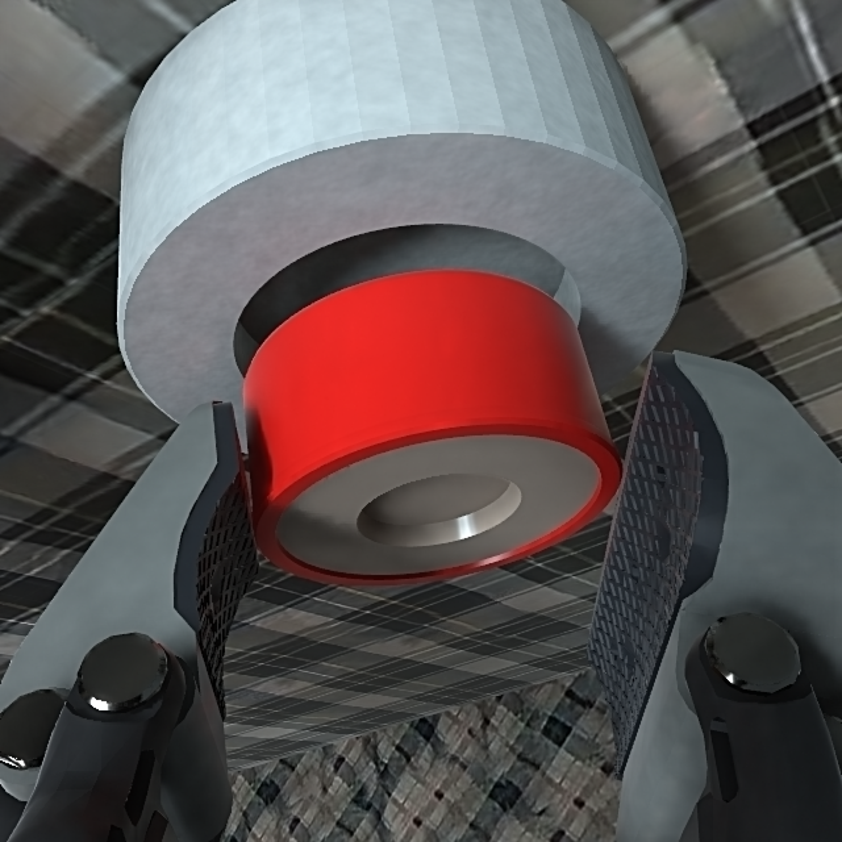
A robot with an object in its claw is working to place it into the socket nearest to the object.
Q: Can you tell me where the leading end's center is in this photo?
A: (412, 373)
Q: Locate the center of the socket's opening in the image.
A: (409, 342)
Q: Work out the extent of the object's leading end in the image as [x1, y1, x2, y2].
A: [244, 264, 574, 454]
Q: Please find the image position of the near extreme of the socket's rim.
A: (391, 227)
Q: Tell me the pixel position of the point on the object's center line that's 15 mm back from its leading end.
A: (429, 458)
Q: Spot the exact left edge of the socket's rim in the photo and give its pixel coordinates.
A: (238, 369)
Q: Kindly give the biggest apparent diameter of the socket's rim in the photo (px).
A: 350
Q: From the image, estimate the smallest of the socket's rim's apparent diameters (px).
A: 198
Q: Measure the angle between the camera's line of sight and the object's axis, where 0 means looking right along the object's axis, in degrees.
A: 58
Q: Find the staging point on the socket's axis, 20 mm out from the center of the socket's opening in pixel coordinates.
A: (427, 457)
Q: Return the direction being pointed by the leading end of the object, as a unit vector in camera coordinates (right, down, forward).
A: [-0.17, -0.86, 0.49]
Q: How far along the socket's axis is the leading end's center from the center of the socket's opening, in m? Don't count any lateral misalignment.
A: 0.003 m
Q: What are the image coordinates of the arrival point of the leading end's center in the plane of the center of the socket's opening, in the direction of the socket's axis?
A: (409, 356)
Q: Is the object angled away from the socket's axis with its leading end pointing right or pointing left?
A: left
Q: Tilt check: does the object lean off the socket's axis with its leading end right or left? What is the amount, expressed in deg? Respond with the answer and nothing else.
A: 2° left
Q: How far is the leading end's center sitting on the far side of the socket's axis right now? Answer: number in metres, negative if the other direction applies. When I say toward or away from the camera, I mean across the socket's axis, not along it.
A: 0.004
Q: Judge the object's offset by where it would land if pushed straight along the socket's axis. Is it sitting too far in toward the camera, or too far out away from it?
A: Too far out away from it
